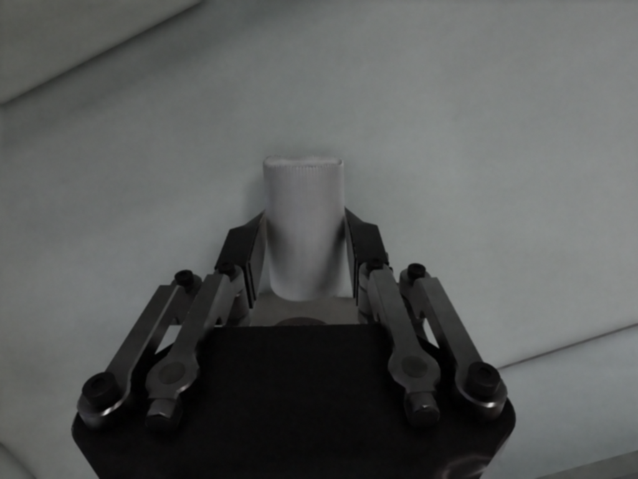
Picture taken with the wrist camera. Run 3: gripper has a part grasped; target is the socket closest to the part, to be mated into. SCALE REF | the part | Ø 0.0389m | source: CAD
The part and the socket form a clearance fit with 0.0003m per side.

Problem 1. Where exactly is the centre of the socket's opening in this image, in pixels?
(303, 338)
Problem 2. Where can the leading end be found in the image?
(307, 285)
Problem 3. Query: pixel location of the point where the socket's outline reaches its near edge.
(301, 363)
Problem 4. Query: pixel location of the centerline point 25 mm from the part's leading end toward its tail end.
(306, 239)
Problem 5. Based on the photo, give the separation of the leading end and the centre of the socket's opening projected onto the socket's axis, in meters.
0.0308
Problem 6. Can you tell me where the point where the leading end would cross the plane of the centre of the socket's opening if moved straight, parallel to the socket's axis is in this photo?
(304, 335)
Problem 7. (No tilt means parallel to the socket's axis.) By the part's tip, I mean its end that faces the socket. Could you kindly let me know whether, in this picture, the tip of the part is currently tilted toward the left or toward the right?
The tip is tilted toward the right.
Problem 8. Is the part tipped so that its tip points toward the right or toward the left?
Its tip points toward the right.
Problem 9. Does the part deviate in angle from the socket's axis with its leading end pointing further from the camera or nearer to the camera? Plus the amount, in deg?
1° nearer
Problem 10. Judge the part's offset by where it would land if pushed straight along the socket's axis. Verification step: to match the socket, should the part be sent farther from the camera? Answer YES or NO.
NO
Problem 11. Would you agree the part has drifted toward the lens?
No
